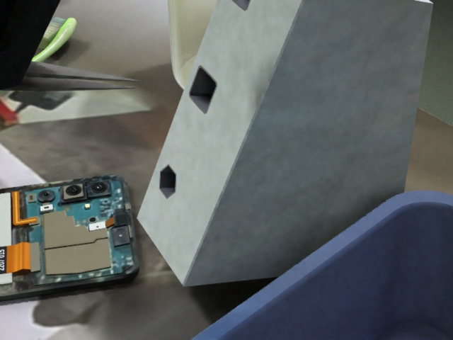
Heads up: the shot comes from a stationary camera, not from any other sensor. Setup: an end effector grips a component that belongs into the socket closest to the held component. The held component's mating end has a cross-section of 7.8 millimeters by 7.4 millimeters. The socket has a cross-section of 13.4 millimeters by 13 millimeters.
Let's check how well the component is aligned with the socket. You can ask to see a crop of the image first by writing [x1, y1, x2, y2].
[0, 0, 260, 260]
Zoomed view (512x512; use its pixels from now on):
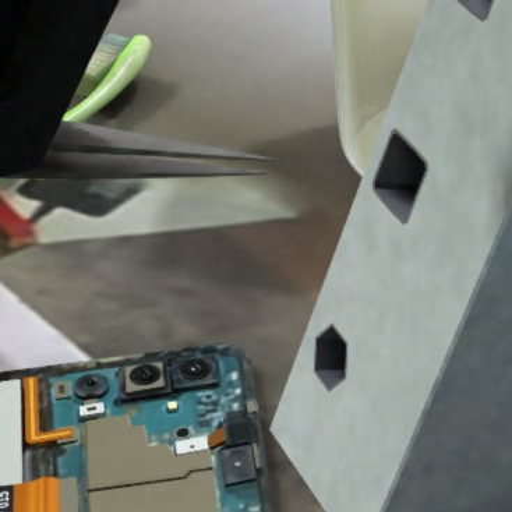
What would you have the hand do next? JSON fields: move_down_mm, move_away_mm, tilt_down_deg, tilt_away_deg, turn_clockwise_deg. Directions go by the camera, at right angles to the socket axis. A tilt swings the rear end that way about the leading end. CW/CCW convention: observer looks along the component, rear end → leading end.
{"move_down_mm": 0.3, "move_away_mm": 2.5, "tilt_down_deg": 1, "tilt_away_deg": 3, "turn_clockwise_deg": -6}
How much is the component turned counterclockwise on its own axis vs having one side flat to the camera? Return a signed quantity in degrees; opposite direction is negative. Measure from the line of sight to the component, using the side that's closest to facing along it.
-34
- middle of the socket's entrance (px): (399, 176)
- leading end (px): (269, 166)
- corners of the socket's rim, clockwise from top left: (394, 129), (427, 165), (404, 223), (372, 187)
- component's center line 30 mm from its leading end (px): (120, 154)
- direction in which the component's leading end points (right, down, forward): [0.77, 0.00, 0.63]
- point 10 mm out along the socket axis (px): (356, 173)
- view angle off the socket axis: 55 degrees
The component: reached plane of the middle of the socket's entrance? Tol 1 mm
no
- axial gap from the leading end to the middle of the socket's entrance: 30.6 mm
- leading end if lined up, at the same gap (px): (261, 167)
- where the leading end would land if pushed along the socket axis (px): (407, 175)
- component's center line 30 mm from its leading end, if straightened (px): (116, 156)
